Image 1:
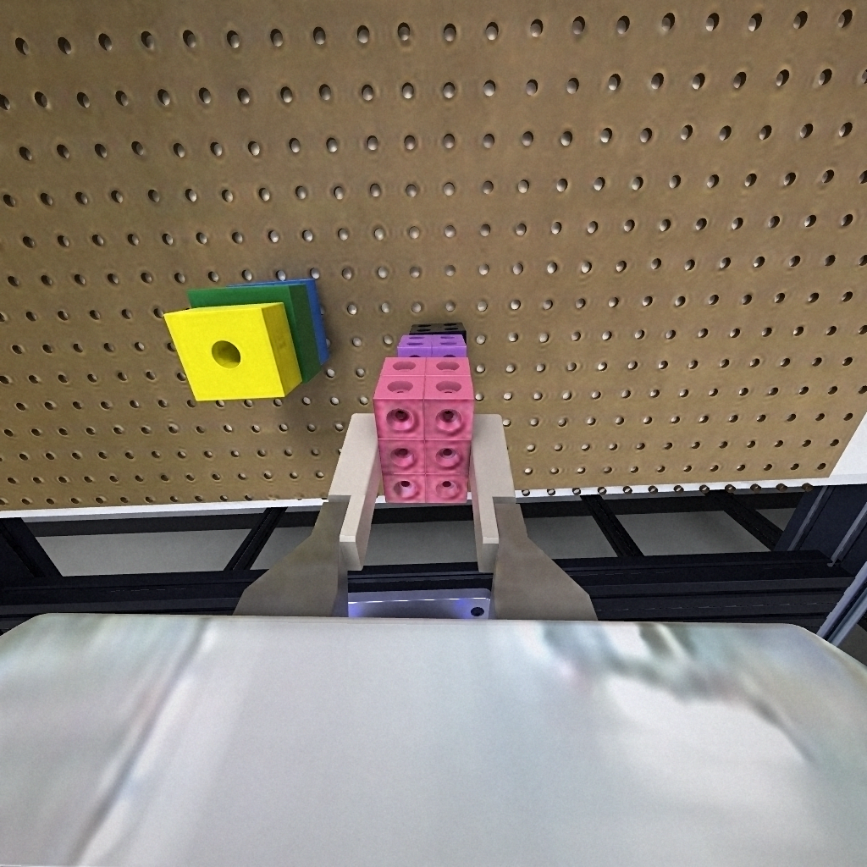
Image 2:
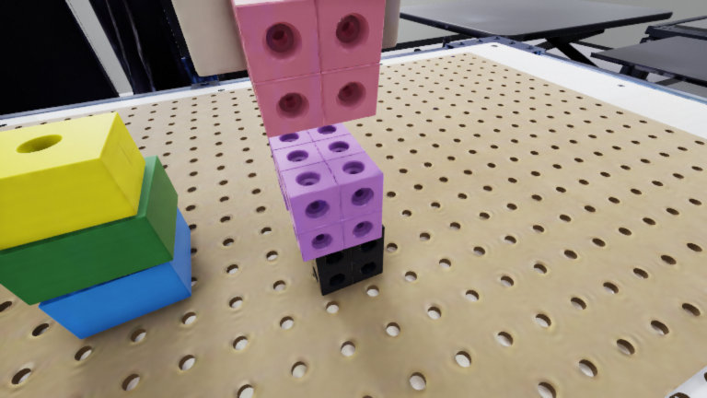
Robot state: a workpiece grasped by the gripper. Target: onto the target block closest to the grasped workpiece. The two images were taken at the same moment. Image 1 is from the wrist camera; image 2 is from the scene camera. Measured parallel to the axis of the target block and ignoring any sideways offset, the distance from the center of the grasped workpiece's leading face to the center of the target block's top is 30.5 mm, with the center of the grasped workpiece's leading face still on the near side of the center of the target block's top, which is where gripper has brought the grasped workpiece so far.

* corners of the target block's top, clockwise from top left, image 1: x=396, y=346, x=467, y=345, x=464, y=437, x=401, y=438
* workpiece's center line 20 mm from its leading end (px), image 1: x=426, y=430

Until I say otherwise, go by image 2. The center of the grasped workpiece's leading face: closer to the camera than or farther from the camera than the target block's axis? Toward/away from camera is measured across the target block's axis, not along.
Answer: farther

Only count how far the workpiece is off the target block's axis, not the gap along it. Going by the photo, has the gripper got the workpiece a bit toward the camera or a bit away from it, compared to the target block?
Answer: A bit away from the camera, 2.1 mm.

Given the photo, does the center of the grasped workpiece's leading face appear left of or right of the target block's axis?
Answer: left

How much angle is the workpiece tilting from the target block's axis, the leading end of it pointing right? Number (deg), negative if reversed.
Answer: -1

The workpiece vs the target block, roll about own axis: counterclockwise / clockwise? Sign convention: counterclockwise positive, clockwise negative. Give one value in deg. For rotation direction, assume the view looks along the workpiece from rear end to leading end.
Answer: -1

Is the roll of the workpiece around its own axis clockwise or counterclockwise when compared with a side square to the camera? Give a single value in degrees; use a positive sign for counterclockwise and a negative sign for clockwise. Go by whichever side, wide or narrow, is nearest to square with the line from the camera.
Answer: +11
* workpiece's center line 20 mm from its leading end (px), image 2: x=297, y=34
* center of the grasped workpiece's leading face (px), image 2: x=303, y=85
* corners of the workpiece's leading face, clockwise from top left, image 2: x=244, y=61, x=327, y=48, x=376, y=115, x=267, y=138
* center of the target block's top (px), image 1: x=432, y=394
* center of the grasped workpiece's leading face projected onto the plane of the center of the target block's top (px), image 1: x=428, y=390
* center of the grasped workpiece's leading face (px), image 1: x=427, y=409

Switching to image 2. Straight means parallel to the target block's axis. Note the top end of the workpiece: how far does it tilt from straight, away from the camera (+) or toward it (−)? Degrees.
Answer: -10°

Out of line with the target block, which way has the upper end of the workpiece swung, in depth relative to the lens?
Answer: Toward the lens
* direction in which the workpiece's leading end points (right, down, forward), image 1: [0.02, -0.59, 0.81]
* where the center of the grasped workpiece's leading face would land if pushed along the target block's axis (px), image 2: x=312, y=149
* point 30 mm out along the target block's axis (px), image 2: x=310, y=88
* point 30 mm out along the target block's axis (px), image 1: x=432, y=413
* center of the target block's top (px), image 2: x=318, y=150

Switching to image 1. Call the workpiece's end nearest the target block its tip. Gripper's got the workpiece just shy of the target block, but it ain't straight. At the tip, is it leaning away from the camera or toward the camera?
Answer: Toward

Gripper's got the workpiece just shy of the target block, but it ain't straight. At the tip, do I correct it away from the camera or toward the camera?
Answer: Away
